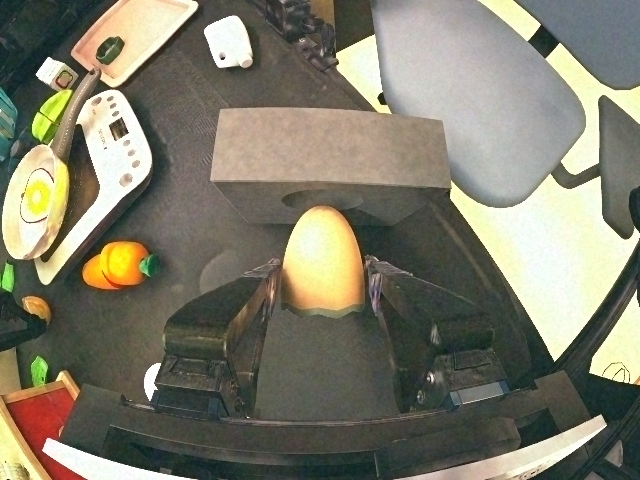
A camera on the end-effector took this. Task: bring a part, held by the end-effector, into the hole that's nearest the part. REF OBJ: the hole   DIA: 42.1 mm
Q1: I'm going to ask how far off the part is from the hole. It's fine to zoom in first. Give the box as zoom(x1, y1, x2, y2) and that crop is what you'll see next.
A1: zoom(230, 150, 410, 330)
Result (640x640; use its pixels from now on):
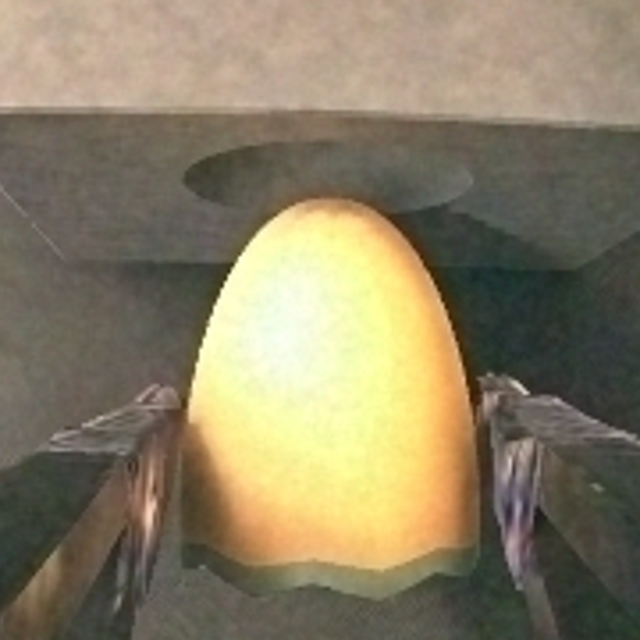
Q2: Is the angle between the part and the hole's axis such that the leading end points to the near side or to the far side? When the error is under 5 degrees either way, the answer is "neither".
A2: Near side
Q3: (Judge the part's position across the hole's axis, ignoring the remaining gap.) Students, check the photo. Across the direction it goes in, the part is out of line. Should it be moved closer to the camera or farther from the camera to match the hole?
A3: Farther
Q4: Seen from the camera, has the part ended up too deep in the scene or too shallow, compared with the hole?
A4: Too shallow
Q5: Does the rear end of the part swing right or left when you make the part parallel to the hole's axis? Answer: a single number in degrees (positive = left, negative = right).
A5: 0.6
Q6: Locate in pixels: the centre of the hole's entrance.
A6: (327, 183)
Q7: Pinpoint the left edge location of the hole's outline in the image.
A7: (184, 183)
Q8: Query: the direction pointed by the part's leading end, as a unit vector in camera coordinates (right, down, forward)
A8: [0.00, -1.00, -0.03]
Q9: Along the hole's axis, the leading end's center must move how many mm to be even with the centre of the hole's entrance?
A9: 3.5 mm
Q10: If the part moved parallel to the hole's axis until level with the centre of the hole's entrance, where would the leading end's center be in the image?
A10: (329, 174)
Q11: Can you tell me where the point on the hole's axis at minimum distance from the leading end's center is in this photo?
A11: (327, 206)
